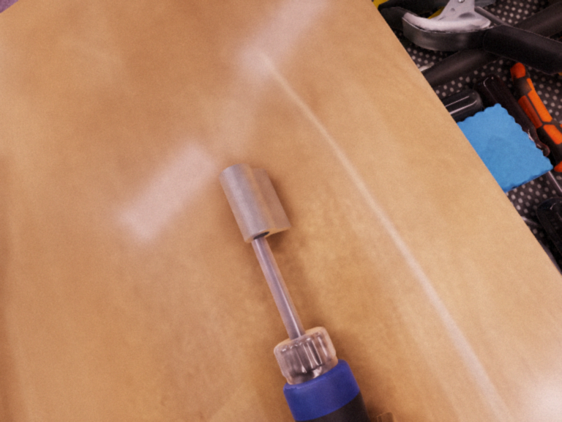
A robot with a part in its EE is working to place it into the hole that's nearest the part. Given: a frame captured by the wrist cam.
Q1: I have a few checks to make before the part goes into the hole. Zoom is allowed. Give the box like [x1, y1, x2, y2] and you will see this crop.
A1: [210, 210, 310, 310]
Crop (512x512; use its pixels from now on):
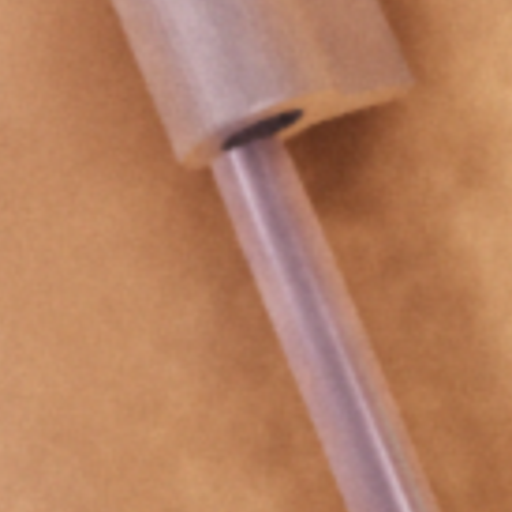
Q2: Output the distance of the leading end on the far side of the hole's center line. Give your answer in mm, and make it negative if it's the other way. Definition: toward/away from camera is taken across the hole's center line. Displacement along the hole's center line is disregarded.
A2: 0.4
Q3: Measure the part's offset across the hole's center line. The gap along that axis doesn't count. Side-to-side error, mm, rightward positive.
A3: -2.5 mm
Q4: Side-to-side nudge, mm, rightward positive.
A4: 2.5 mm
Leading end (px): (245, 152)
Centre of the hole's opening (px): (262, 130)
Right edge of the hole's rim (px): (305, 111)
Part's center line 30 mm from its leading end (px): (362, 432)
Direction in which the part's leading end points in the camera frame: [-0.40, -0.88, 0.25]
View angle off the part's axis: 78.4°
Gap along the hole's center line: 1.3 mm
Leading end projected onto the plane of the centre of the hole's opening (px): (240, 140)
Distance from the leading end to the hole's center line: 2.5 mm
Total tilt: 0.4°
